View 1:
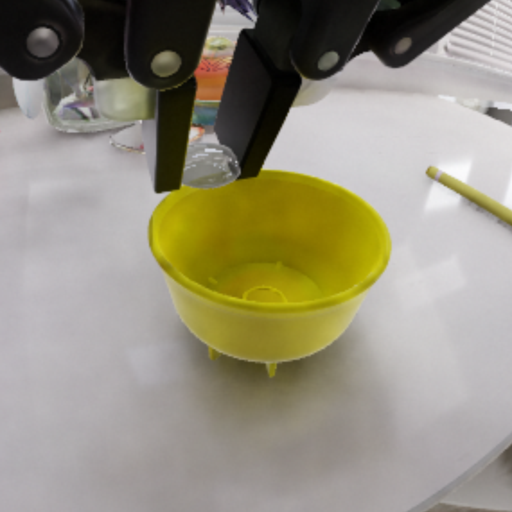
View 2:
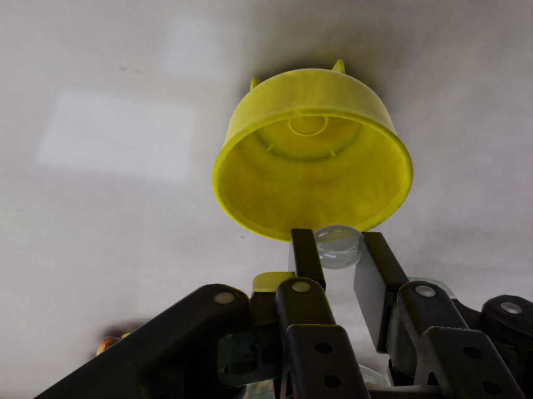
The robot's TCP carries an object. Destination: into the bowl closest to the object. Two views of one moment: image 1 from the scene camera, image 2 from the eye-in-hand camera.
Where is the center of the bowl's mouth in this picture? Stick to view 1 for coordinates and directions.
(271, 217)

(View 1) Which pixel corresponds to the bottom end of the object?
(205, 175)

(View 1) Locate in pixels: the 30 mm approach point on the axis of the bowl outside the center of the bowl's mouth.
(281, 95)

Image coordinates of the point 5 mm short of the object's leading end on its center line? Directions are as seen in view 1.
(205, 158)

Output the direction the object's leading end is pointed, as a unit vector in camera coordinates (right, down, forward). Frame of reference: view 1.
[-0.09, 0.85, 0.52]

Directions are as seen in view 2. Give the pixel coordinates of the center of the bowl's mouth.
(311, 188)

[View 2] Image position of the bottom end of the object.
(335, 240)

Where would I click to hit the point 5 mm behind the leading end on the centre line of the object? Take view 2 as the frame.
(336, 252)

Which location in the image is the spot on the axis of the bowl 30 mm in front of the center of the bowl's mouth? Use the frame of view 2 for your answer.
(316, 274)

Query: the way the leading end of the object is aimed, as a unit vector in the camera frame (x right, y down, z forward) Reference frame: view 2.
[0.01, -0.73, 0.68]

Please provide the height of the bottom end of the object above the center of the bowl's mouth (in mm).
4.1 mm

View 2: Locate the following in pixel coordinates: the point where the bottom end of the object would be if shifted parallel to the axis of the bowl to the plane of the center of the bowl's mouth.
(334, 229)

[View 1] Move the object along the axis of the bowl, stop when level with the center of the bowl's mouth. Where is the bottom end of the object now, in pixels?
(205, 188)

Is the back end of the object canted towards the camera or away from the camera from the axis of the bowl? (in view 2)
Towards

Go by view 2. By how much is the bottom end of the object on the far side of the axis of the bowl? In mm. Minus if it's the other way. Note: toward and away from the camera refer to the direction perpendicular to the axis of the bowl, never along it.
21.9

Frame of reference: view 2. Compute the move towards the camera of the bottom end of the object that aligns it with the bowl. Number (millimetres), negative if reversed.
21.9
